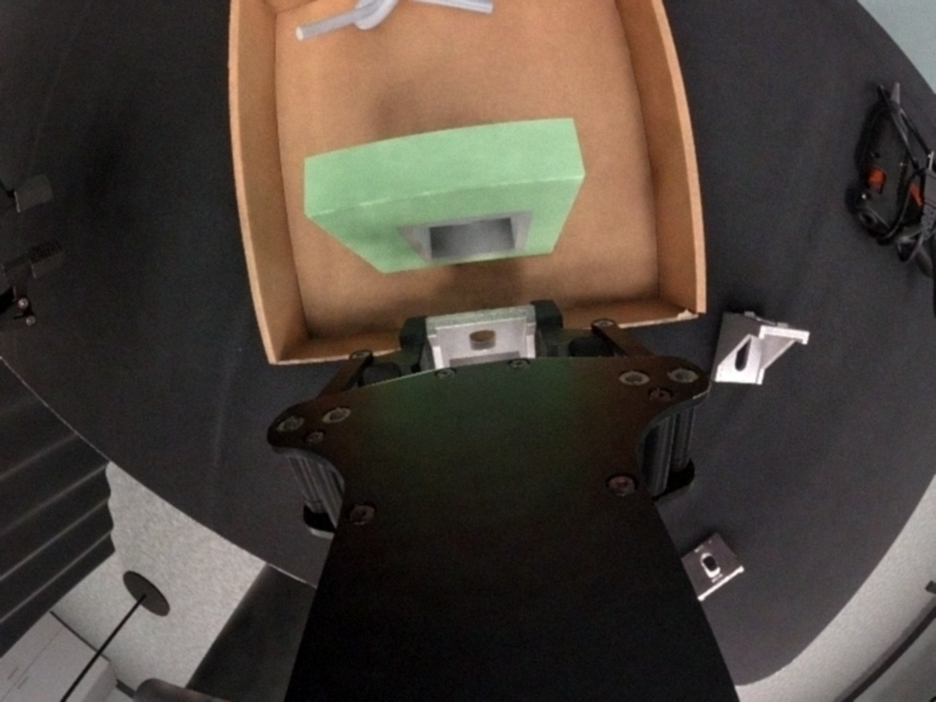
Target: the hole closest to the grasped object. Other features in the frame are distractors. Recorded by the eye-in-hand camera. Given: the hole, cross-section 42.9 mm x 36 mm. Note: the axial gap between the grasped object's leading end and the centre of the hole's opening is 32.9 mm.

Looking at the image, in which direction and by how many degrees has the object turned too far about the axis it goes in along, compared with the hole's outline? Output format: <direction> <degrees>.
clockwise 2

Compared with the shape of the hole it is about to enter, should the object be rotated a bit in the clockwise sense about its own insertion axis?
No

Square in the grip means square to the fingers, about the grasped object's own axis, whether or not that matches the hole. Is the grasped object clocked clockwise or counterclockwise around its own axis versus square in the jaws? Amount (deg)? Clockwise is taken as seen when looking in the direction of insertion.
clockwise, 1 degree

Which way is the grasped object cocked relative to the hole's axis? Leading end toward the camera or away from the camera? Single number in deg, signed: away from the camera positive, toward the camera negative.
15

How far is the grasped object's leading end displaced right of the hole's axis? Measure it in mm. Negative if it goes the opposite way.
1

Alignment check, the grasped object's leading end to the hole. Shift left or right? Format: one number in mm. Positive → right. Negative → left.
-1

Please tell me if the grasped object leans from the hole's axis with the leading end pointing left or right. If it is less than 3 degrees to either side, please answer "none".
none

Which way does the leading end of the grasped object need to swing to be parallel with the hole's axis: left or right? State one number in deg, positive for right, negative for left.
1
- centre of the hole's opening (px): [469, 240]
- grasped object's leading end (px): [481, 327]
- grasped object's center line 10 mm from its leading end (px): [484, 353]
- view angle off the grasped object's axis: 70 degrees
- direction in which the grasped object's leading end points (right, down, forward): [-0.11, -0.95, 0.30]
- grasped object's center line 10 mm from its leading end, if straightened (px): [484, 355]
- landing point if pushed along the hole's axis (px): [471, 240]
